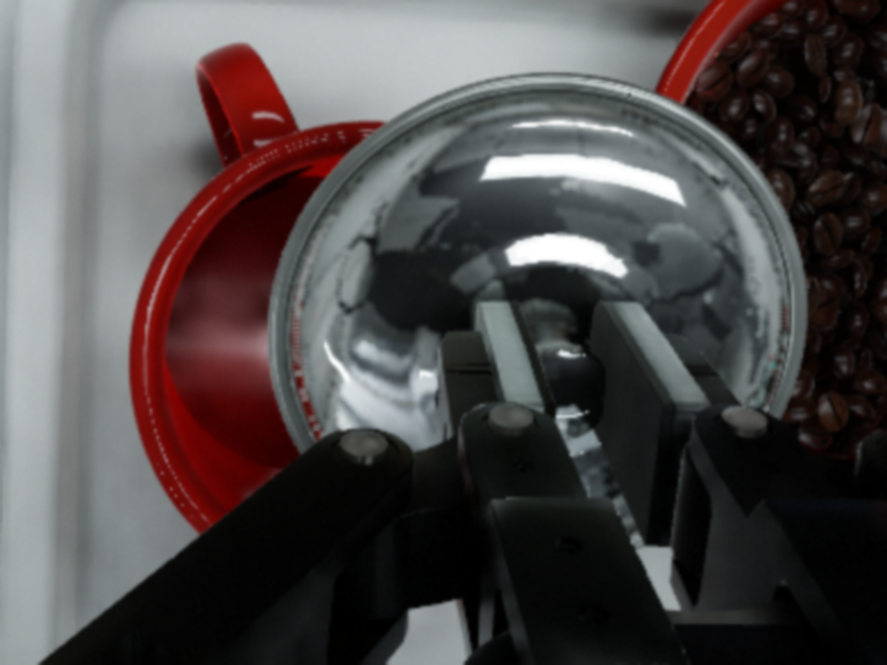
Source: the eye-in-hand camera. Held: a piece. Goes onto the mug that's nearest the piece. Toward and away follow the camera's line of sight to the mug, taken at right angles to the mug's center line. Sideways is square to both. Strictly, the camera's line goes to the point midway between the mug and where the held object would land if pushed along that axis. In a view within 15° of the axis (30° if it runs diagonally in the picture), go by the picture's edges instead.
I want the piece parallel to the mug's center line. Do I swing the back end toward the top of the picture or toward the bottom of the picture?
Up
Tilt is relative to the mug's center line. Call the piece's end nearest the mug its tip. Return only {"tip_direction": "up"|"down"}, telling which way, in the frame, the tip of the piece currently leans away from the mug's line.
{"tip_direction": "up"}
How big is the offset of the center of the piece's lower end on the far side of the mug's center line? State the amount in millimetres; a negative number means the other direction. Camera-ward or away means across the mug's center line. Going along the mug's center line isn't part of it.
21.8
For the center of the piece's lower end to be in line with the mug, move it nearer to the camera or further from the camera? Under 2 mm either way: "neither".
Nearer
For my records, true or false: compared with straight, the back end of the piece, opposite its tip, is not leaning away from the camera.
True
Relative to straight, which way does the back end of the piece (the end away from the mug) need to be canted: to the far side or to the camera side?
Far side
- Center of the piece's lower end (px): [534, 337]
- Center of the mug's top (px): [376, 356]
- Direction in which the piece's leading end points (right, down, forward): [-0.02, -0.30, 0.96]
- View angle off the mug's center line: 14°
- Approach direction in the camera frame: [-0.21, 0.01, 0.98]
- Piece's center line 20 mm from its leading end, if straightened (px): [581, 349]
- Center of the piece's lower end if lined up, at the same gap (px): [398, 368]
